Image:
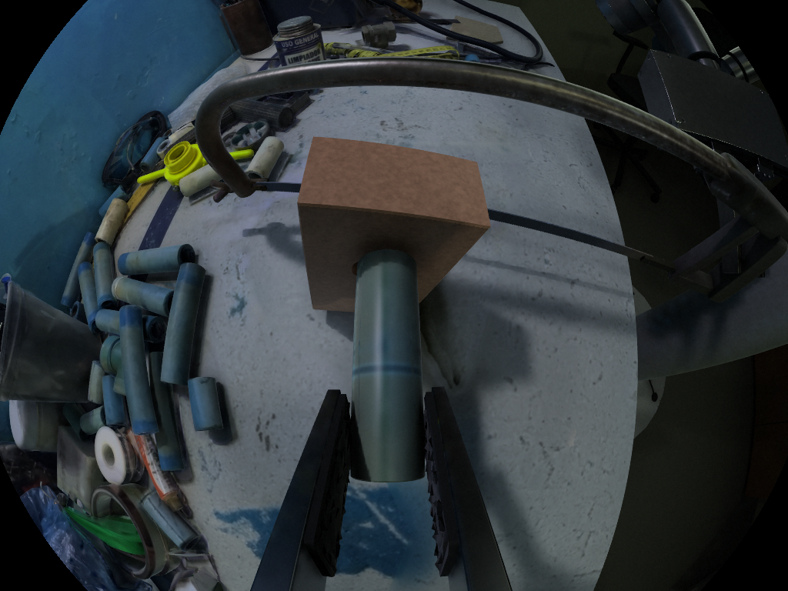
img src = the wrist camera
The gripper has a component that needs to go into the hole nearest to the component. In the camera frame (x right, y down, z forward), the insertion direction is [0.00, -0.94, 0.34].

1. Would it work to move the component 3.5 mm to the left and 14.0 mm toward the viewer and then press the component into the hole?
Not yet. That move goes the wrong way. Swing the component's back end 8° away from the viewer, pivoting on its leading end. Shift the component 3.5 mm to the left and 14.0 mm away from the viewer. Then guide it straight in.
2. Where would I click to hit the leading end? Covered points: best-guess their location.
(387, 265)
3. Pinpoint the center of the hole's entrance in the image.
(378, 270)
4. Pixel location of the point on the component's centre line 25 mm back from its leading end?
(387, 322)
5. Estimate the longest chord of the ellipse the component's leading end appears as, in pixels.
59 px
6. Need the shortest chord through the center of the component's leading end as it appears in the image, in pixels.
32 px
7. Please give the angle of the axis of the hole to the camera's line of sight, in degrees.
65°
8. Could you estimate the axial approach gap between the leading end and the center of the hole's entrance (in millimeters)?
4.4 mm
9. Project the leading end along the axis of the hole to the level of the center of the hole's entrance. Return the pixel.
(387, 256)
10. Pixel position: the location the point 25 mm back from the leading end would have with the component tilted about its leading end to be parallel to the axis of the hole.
(386, 325)
